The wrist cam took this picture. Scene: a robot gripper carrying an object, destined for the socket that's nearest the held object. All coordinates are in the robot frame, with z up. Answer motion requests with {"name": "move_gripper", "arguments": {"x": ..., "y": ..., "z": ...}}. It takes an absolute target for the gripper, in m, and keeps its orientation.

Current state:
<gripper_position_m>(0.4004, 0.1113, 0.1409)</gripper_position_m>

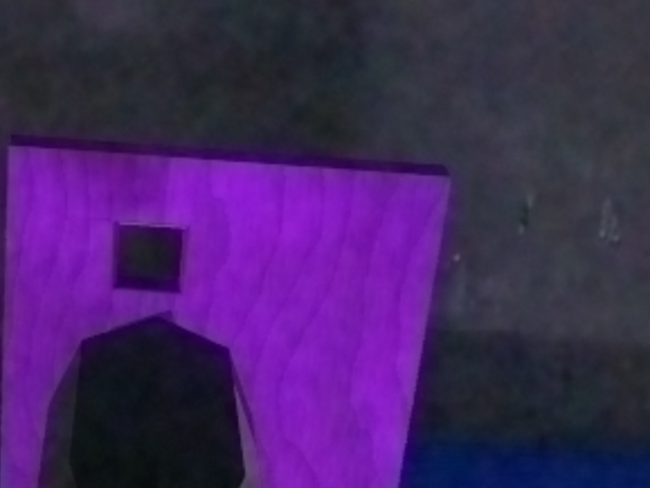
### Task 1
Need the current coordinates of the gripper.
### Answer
(0.4004, 0.1113, 0.1409)
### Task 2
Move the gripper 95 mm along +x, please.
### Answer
{"name": "move_gripper", "arguments": {"x": 0.4954, "y": 0.1113, "z": 0.1409}}
